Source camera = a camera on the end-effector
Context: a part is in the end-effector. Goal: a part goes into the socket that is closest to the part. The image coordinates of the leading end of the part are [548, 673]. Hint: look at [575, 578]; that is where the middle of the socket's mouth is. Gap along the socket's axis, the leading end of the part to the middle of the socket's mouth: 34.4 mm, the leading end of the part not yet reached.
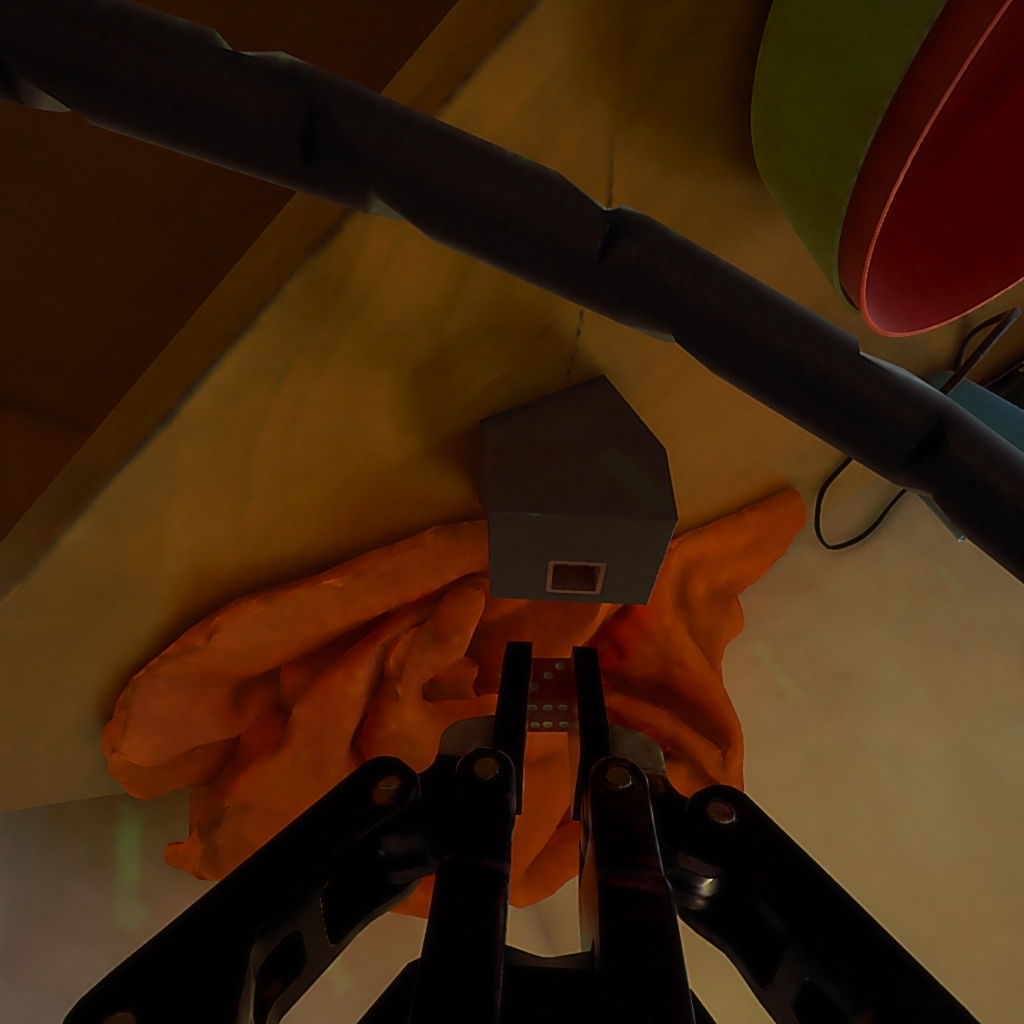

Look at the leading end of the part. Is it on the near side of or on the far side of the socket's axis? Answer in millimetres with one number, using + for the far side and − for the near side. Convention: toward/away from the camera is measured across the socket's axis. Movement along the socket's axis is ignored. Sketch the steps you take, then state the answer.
Leading end at [548, 673], socket at [575, 578]
Gap along the axis ≈ 34.4 mm
Pushed straight in, it lands at [549, 572]
Its miss has a component of 5.2 px to the near side
Scale that way ≈ 1.74 px/mm
Offset = 5.2 / 1.74 = 3.0 mm
Answer: -3.0
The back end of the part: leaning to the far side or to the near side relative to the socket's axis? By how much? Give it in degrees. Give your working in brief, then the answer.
Leading end at [548, 673]
10 mm back along its center line: [548, 703]
If it were straight, that would be at [548, 708]
The difference has a component of 3.8 px to the near side
At about 1.44 px/mm, that's 3.8 / 1.44 = 2.6 mm
Its back end leans asin(2.6 / 10) = 15° that way, so its leading end points to the far side
Answer: 15° to the near side
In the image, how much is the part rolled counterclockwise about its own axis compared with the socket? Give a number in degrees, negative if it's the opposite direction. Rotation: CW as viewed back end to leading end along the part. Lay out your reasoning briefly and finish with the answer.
Across its leading end, its midline runs from [523, 673] to [573, 673]
Matched to the socket, that would run from [523, 672] to [573, 675]
So it's rolled about 6° counterclockwise
Answer: 6
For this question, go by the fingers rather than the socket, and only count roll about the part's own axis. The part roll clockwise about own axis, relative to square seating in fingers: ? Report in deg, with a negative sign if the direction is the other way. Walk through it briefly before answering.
Across its leading end, its midline runs from [523, 673] to [573, 673]
Square in the fingers, that would run from [523, 672] to [573, 675]
So it's rolled about 6° counterclockwise
Answer: -6
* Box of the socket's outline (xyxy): [550, 563, 601, 591]
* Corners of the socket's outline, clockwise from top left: [553, 563], [601, 566], [595, 591], [550, 589]
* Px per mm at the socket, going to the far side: 1.7
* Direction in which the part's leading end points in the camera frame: [0.06, -0.57, 0.82]
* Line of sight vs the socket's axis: 56°
